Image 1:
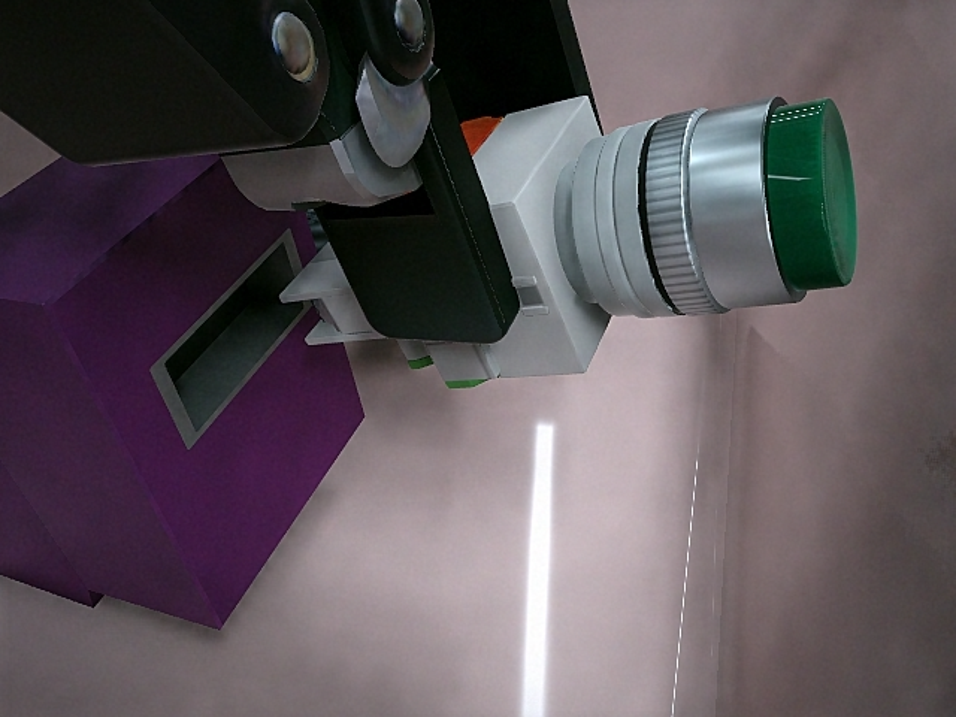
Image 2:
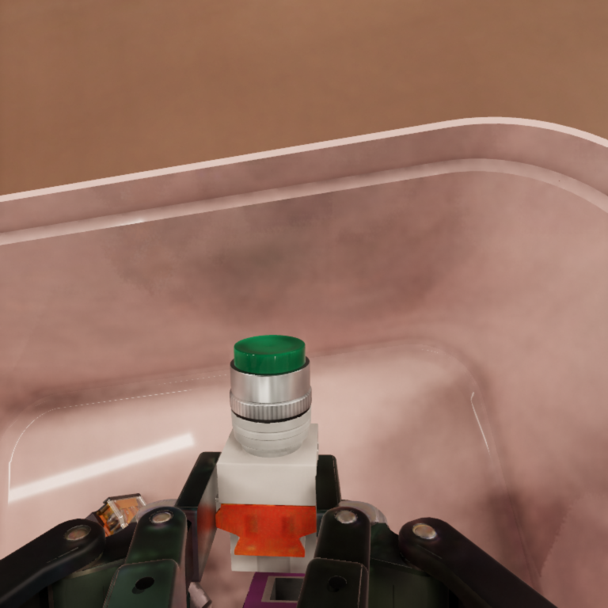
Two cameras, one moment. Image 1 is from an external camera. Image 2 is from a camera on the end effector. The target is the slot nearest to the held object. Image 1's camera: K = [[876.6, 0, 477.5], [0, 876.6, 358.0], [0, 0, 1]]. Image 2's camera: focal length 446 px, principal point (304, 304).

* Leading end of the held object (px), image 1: (338, 269)
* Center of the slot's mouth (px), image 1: (241, 332)
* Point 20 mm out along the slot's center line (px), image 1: (344, 348)
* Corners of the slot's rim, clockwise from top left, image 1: (283, 241), (304, 307), (196, 433), (163, 363)
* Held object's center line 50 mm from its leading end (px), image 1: (602, 229)
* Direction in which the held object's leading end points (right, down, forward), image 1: [-0.84, 0.06, 0.54]
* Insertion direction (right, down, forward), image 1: [-0.92, -0.14, 0.36]
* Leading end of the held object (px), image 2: (275, 561)
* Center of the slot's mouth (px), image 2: (319, 589)
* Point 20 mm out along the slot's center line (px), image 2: (318, 533)
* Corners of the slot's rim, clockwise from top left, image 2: (275, 577), (365, 579), (368, 602), (269, 600)
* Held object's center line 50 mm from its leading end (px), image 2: (272, 434)
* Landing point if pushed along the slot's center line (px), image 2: (275, 594)
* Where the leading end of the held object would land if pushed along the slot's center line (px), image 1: (283, 262)

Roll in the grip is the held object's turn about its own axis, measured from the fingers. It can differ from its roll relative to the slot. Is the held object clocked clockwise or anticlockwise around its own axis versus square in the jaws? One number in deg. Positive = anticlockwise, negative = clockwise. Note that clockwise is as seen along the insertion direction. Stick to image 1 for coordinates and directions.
-3.2

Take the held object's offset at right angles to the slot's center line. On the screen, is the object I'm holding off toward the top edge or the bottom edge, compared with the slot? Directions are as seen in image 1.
top

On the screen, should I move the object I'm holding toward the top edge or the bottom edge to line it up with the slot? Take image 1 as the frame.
bottom

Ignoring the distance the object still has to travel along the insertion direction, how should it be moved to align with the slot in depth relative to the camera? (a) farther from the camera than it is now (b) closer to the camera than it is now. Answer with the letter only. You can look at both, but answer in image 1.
b

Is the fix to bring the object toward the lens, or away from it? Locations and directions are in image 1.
Toward the lens, 9.4 mm.

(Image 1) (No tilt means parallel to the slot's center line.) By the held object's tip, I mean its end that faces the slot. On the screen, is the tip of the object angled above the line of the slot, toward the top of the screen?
No

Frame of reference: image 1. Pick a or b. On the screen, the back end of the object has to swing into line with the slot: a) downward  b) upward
a

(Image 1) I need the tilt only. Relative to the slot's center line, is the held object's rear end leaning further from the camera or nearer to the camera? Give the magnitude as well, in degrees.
Nearer, 11.3 degrees

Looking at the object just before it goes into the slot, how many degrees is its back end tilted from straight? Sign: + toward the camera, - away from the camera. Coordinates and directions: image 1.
+11.3°
